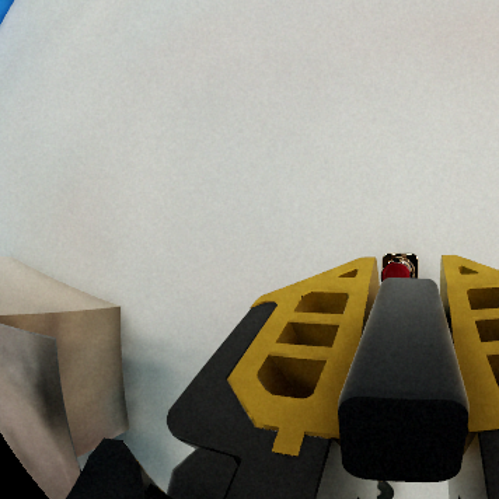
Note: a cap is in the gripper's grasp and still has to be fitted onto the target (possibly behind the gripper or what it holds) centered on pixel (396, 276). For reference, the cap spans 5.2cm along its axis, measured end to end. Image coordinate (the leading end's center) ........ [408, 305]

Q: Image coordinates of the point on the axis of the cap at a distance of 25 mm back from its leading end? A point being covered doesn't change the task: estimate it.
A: [406, 348]

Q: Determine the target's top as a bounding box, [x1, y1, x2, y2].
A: [380, 260, 412, 292]

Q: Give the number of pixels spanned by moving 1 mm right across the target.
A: 3.5

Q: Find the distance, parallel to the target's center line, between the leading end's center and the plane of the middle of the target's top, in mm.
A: Hard to tell from nearly end-on: probably 5 to 16 mm. A look from the side would settle it.

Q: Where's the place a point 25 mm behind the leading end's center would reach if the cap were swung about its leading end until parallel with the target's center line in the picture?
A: [408, 324]

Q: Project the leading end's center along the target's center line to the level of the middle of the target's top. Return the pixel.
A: [408, 300]

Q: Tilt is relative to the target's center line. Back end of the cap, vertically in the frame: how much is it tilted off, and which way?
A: 11°, down

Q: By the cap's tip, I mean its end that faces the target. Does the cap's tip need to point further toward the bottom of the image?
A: Yes

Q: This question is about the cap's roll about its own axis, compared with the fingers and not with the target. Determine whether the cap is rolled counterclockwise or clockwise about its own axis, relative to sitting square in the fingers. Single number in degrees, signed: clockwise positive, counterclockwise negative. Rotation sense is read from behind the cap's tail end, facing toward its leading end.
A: +3

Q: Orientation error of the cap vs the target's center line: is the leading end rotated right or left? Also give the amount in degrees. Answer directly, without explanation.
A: 1° right

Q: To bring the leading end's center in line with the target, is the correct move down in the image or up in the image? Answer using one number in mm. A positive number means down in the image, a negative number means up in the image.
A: -7
